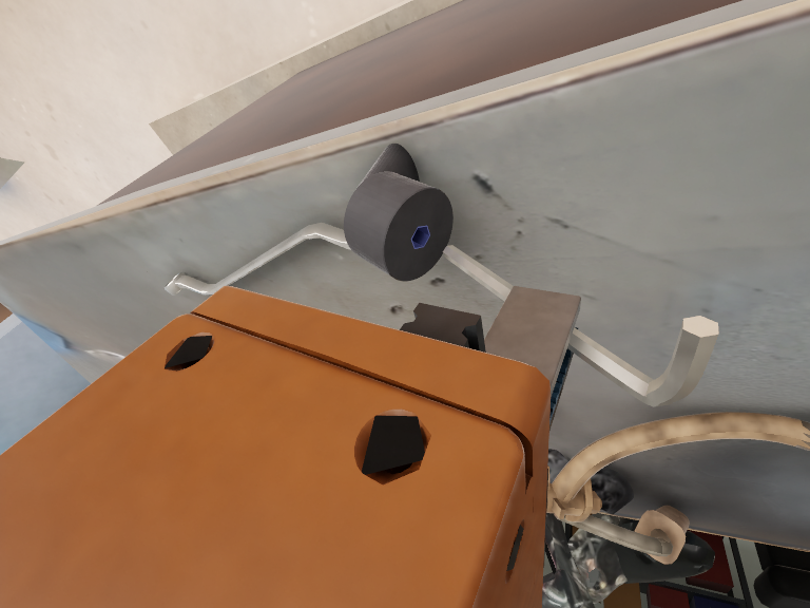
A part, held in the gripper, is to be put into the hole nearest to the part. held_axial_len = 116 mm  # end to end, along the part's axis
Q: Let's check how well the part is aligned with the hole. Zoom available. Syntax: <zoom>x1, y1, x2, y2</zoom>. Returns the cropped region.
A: <zoom>400, 180, 530, 310</zoom>
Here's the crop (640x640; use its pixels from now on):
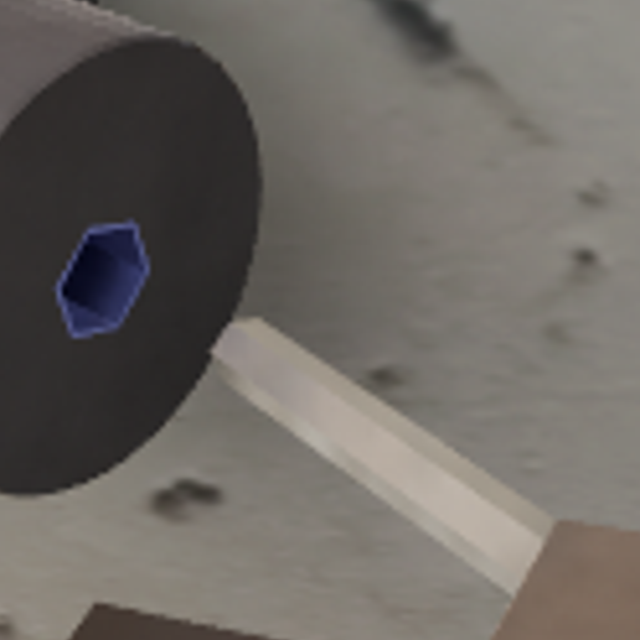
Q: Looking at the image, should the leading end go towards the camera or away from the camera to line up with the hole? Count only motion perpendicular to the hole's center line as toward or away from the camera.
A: Towards
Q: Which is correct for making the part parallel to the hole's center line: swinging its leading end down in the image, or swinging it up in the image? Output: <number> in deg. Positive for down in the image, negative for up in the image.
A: 5
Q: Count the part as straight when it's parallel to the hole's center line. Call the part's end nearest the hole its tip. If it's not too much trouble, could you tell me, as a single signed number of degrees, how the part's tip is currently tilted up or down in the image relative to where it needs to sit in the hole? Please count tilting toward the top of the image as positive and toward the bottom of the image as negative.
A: +5°
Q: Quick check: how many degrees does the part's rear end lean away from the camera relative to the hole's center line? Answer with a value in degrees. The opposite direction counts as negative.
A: -14
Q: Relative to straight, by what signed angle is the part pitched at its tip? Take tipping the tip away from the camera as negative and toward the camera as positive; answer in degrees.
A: -14°
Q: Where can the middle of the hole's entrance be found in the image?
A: [103, 280]
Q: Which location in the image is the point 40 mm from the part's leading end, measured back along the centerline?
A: [494, 524]
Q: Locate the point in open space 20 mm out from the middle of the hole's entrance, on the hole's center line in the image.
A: [247, 351]
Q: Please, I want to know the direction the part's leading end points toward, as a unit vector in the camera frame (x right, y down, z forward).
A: [-0.46, -0.48, 0.74]
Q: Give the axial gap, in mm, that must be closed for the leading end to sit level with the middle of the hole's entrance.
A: 13.2 mm
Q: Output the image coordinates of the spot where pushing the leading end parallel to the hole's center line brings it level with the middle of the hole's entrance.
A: [147, 303]
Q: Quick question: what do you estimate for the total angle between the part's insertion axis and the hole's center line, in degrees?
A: 15 deg
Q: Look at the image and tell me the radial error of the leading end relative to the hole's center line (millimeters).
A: 8.6 mm
